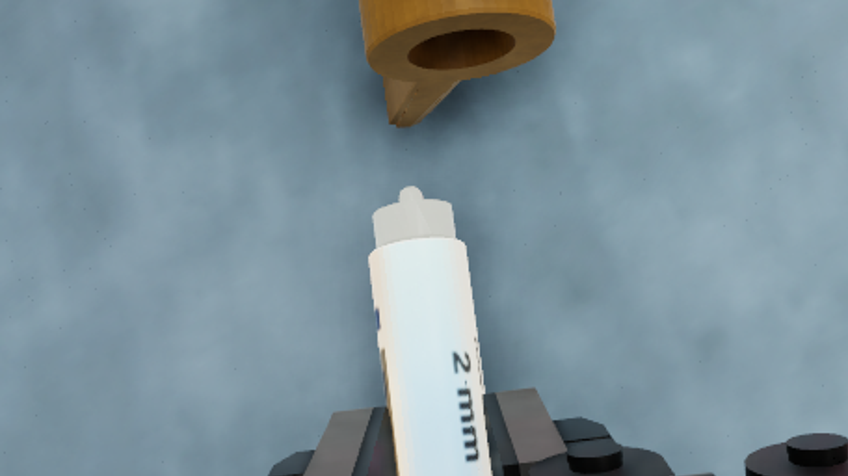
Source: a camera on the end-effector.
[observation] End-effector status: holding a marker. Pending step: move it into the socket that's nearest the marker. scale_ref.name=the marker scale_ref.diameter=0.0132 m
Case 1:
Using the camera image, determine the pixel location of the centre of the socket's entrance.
(461, 50)

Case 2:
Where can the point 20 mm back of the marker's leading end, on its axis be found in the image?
(427, 330)

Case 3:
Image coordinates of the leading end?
(409, 186)

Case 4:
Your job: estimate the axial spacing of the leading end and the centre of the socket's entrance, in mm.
16.4

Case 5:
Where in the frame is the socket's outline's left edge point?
(407, 58)

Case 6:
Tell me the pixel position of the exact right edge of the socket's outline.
(516, 42)

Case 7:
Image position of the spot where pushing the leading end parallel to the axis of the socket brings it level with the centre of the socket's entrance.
(393, 71)

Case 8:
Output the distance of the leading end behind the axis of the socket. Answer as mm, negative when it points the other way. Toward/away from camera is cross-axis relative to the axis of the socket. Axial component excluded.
+4.4

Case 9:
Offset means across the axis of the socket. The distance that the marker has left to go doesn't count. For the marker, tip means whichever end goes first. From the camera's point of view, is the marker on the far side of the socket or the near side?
The far side

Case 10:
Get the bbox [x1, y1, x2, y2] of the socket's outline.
[407, 29, 515, 69]
